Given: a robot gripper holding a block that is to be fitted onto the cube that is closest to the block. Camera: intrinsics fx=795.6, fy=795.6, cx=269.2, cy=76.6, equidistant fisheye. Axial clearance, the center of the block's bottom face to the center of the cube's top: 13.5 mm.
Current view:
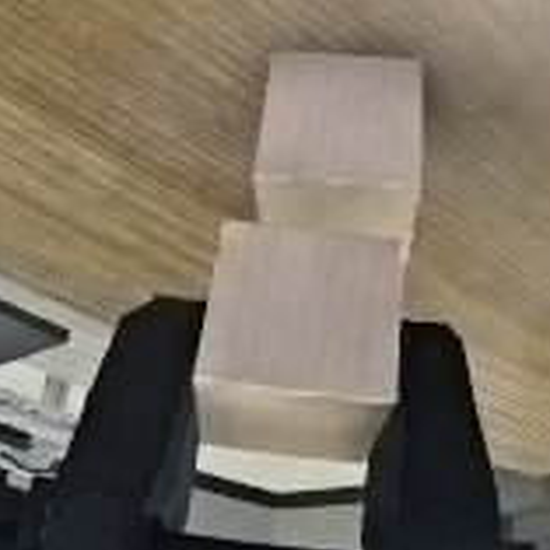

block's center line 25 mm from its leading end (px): (290, 404)
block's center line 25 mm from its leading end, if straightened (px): (289, 408)
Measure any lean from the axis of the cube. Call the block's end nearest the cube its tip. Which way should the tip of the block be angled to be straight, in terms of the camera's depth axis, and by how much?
Toward the camera, 5°
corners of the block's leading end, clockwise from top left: (224, 215), (403, 237), (374, 320), (223, 301)
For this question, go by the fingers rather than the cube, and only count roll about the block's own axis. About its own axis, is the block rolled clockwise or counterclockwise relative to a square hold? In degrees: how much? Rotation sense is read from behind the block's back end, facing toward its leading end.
clockwise, 1 deg
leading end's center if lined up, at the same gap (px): (329, 288)
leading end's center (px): (305, 272)
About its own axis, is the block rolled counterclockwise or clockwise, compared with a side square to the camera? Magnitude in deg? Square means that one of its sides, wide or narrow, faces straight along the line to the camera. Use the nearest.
clockwise, 2 deg
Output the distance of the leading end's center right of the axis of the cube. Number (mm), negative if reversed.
-4.5
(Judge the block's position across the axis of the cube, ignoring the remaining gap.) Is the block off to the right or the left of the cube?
It's off to the left.
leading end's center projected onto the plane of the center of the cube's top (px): (313, 207)
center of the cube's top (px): (336, 224)
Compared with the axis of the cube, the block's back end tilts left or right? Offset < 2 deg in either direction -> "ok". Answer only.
ok
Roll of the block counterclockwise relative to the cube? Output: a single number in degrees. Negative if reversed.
-6
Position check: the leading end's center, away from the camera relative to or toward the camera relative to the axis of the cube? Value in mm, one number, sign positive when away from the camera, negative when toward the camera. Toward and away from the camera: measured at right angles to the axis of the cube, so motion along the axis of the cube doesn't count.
-5.3
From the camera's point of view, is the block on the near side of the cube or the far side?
The near side.
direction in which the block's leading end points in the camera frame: [0.12, -0.70, 0.71]
